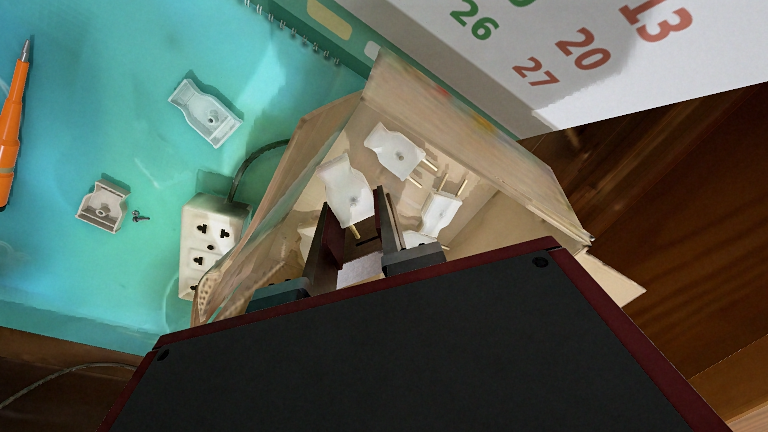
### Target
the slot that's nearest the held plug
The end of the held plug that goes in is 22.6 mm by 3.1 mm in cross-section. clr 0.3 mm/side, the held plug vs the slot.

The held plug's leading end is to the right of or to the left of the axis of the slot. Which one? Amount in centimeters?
right, 0.25 cm
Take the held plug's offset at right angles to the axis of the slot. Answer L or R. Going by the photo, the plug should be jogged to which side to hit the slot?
L
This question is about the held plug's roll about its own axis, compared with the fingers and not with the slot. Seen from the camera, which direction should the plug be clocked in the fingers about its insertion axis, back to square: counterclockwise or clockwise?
clockwise
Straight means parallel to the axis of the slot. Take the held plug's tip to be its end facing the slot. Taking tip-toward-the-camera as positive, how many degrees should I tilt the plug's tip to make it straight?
9 degrees
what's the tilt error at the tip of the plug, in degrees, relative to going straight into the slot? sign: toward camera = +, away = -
-9°
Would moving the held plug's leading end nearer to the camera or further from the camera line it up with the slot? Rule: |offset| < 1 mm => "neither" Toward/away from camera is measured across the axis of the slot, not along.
nearer
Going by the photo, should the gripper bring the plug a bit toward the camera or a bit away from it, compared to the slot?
A bit toward the camera, 6.9 mm.
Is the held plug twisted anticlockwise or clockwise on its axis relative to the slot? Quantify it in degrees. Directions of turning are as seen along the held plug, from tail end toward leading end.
anticlockwise, 5°
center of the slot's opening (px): x=370, y=239
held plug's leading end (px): x=370, y=232
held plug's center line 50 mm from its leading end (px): x=338, y=177
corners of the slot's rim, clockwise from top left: x=355, y=244, x=385, y=232, x=386, y=235, x=355, y=247
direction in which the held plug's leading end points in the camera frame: [0.35, 0.70, 0.62]
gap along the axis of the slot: 0.13 cm
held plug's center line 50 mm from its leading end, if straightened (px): x=338, y=171
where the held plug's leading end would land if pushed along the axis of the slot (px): x=371, y=233
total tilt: 10°
